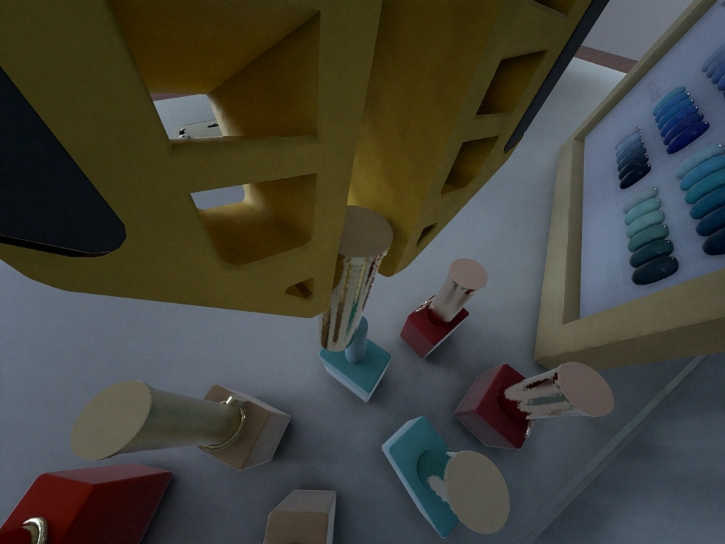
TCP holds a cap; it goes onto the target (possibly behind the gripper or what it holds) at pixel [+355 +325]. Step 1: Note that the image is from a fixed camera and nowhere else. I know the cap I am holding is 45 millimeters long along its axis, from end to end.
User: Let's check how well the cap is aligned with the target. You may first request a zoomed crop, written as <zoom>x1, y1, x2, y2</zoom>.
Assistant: <zoom>260, 260, 380, 380</zoom>
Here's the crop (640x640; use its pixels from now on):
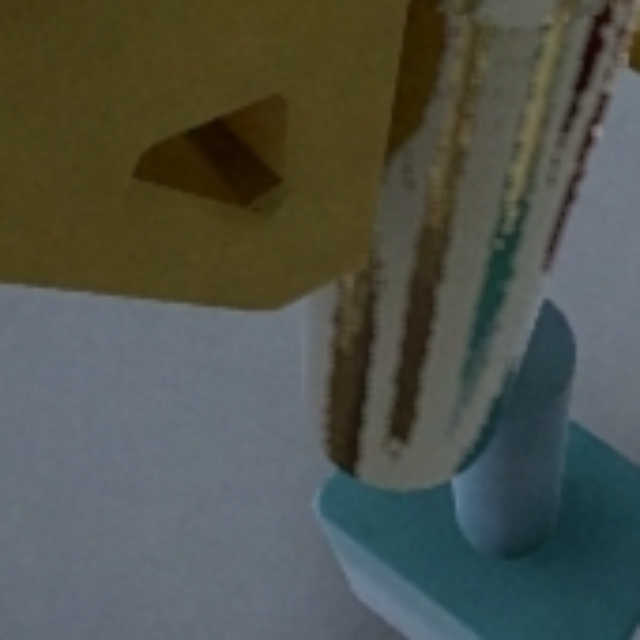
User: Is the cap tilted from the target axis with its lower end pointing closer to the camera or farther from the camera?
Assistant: closer
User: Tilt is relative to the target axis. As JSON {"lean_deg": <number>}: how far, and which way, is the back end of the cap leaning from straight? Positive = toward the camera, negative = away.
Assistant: {"lean_deg": -5}
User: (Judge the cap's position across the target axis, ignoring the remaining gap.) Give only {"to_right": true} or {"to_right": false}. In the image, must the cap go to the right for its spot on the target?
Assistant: {"to_right": true}
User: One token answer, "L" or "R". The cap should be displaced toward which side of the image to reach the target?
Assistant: R
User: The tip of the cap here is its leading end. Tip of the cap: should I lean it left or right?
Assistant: Right.
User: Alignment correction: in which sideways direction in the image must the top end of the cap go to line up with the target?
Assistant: Left
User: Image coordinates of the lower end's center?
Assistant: [404, 391]
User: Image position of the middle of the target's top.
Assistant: [506, 351]
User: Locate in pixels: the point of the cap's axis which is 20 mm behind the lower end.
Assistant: [436, 216]
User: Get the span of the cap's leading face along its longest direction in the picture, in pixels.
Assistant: 201
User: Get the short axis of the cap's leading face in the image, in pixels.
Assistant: 188
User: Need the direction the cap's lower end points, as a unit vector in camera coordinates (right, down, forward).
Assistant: [-0.17, 0.63, 0.75]
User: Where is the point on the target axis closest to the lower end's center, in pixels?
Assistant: [505, 332]
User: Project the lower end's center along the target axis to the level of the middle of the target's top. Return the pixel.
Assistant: [407, 408]
